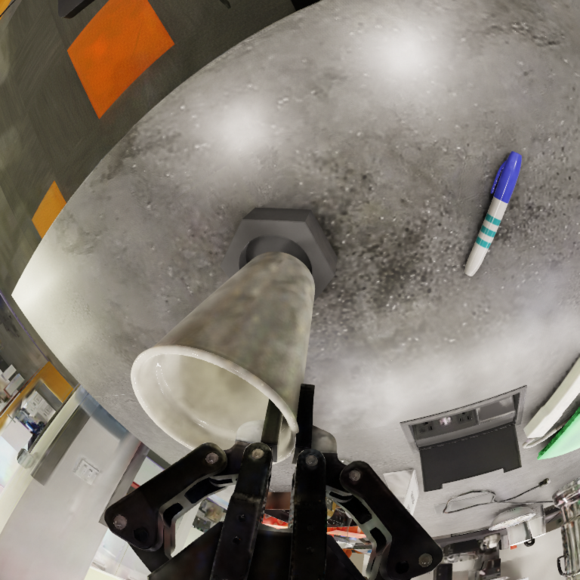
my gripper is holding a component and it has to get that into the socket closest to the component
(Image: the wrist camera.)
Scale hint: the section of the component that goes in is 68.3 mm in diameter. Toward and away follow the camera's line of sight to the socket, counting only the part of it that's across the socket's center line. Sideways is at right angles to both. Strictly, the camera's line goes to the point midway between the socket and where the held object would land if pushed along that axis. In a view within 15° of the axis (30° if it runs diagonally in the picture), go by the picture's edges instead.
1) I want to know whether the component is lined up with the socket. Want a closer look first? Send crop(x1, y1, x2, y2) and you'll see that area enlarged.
crop(130, 170, 430, 470)
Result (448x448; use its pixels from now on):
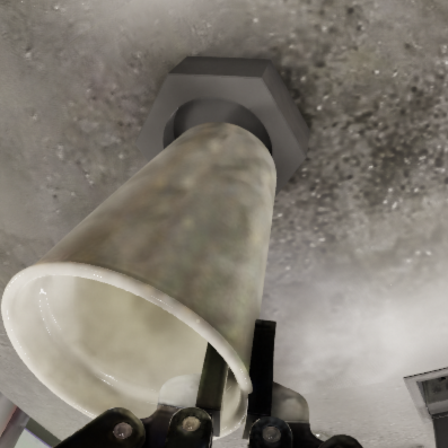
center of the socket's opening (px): (216, 149)
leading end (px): (222, 172)
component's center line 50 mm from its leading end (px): (197, 217)
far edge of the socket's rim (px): (196, 190)
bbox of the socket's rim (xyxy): [163, 96, 272, 196]
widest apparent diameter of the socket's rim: 112 px
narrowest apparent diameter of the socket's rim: 96 px
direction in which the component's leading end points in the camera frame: [0.21, -0.46, 0.86]
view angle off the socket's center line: 31.7 degrees
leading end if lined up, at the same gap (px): (205, 170)
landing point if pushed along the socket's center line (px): (231, 151)
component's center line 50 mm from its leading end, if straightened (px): (198, 223)

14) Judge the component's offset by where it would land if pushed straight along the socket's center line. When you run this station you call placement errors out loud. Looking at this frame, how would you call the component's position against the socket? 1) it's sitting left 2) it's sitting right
2

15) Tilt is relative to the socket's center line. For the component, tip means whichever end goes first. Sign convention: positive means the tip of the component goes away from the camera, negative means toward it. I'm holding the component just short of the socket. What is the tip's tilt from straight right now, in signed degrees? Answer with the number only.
3.5

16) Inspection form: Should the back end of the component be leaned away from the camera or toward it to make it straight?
The back end should be leaned 3.5° away from the camera.

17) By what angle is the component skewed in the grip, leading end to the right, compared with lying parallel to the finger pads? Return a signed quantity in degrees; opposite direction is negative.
+6.7

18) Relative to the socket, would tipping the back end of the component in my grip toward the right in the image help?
Yes

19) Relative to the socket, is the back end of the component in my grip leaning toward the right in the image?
No
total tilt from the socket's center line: 4.0 degrees
